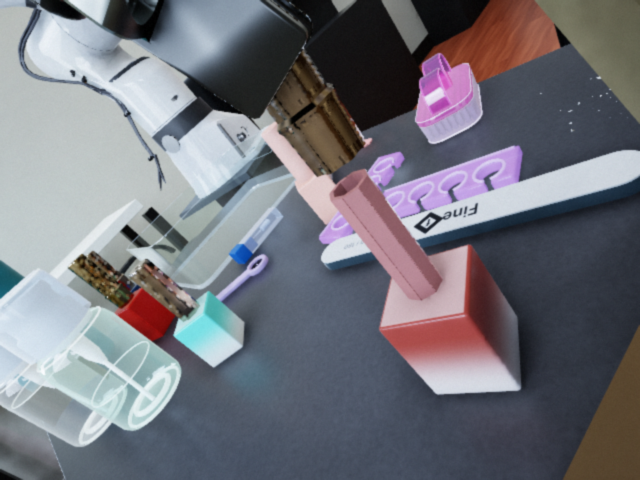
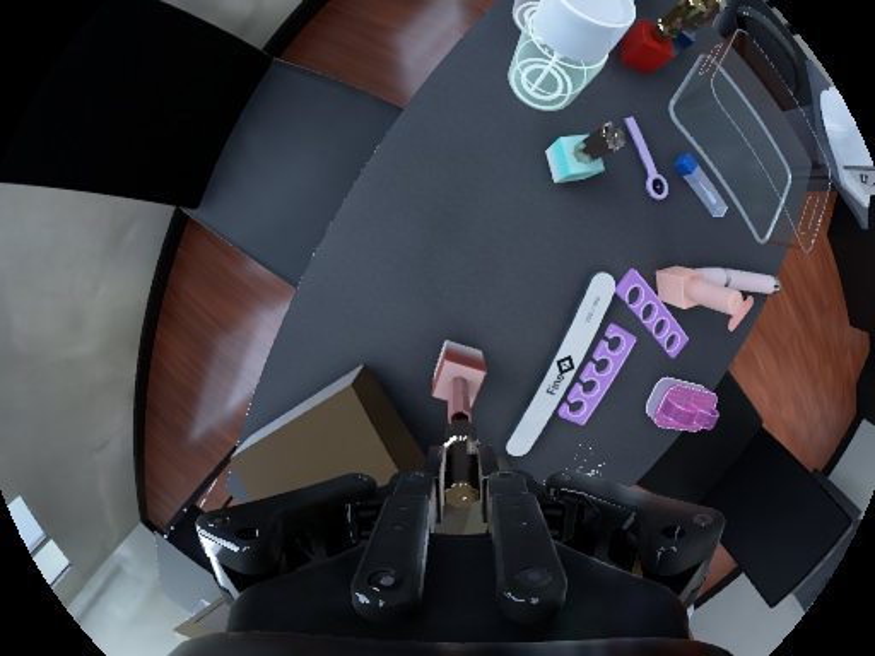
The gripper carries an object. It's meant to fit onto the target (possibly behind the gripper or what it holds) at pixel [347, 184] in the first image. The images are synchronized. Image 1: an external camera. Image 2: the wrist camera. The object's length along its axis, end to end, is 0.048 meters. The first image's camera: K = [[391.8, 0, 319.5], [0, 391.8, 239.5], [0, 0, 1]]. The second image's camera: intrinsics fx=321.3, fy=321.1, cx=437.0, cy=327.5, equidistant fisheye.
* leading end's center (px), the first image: (339, 156)
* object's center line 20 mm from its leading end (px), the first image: (295, 93)
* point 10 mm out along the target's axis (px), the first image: (327, 157)
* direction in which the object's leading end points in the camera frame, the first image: [0.58, 0.70, 0.42]
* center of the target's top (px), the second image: (459, 419)
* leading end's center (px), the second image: (460, 431)
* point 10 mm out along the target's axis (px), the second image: (459, 429)
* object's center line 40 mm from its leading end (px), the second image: (462, 483)
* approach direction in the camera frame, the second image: [0.05, -0.27, 0.96]
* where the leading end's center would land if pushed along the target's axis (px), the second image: (460, 423)
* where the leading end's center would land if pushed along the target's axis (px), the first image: (356, 178)
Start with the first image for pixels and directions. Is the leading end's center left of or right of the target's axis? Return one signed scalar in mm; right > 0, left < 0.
2.8
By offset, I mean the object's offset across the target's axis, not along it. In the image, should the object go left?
Yes
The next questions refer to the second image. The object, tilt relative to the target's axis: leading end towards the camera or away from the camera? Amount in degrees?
towards, 1 degree
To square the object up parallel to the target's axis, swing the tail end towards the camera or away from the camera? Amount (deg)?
towards, 1 degree
